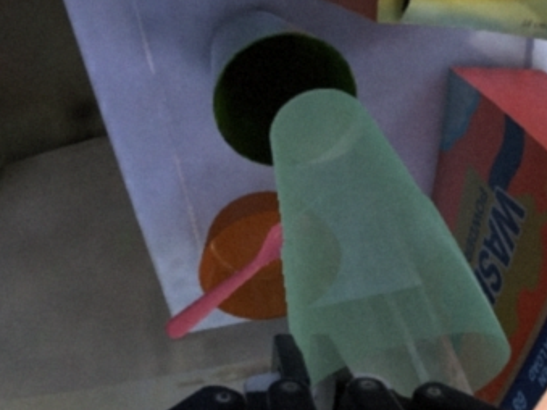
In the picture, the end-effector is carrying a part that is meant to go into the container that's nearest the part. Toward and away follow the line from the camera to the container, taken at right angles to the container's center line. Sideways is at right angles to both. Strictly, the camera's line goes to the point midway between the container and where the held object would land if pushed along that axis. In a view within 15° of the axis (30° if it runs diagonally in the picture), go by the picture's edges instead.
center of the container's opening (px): (287, 103)
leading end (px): (319, 129)
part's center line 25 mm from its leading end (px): (330, 159)
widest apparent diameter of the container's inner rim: 141 px
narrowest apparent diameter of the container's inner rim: 127 px
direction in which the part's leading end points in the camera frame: [-0.06, -0.81, 0.58]
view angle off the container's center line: 26 degrees
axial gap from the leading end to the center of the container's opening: 8.1 mm
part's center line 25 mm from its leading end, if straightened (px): (333, 151)
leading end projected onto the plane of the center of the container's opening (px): (314, 123)
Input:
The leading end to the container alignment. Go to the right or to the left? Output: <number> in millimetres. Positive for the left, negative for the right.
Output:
7.0
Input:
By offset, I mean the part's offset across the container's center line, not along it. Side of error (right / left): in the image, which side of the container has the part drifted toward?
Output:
Right
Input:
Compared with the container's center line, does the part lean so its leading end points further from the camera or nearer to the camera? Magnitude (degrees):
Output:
8 degrees nearer
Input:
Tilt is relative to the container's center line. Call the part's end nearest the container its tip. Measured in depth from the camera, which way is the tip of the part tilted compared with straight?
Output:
Toward the camera
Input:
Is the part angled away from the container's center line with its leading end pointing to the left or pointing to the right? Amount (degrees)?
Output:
6 degrees right
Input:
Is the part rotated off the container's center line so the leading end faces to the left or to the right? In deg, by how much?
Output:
6 degrees right
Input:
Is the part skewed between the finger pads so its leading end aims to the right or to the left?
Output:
left
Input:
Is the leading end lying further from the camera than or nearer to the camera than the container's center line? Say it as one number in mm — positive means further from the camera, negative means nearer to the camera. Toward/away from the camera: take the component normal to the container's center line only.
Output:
18.8
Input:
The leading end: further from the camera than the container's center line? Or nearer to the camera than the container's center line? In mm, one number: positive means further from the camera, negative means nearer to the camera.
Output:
18.8
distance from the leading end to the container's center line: 20.0 mm
